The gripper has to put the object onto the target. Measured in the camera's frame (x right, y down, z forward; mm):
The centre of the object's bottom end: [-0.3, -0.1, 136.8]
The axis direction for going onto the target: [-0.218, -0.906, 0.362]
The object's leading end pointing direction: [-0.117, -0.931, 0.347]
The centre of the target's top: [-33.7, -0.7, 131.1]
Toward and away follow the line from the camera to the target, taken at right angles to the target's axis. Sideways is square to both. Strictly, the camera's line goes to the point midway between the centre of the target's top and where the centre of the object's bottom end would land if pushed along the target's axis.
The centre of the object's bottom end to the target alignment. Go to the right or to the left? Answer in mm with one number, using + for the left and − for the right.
+33.2

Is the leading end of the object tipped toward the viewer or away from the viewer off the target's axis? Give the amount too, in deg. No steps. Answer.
2° toward

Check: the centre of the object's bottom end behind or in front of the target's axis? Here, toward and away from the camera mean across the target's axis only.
behind

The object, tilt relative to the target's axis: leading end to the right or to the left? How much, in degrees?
6° right
